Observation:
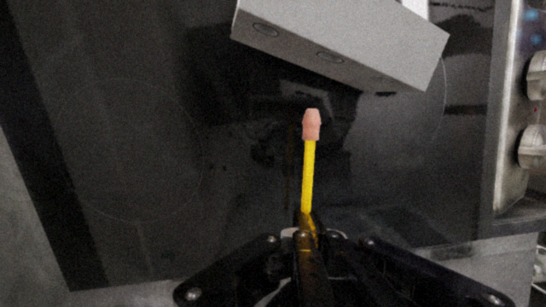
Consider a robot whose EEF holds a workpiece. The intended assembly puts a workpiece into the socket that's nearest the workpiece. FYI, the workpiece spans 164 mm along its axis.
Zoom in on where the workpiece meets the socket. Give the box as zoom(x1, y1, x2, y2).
zoom(240, 0, 420, 180)
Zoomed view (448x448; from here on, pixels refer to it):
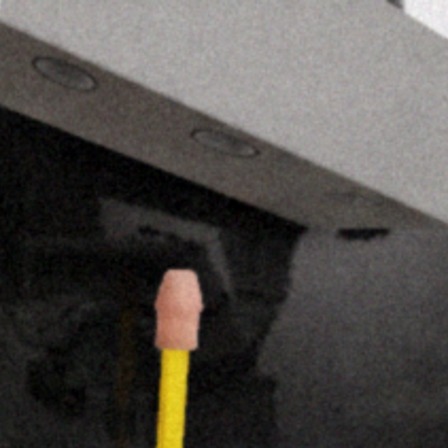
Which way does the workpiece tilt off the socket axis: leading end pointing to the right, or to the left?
left
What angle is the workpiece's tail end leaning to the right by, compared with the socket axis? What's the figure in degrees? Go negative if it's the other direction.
15
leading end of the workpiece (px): (180, 270)
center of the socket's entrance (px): (224, 144)
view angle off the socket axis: 74°
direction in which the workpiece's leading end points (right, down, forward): [0.04, -0.99, -0.16]
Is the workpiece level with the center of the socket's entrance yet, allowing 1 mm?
no
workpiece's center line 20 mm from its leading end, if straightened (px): (158, 337)
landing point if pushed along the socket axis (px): (222, 143)
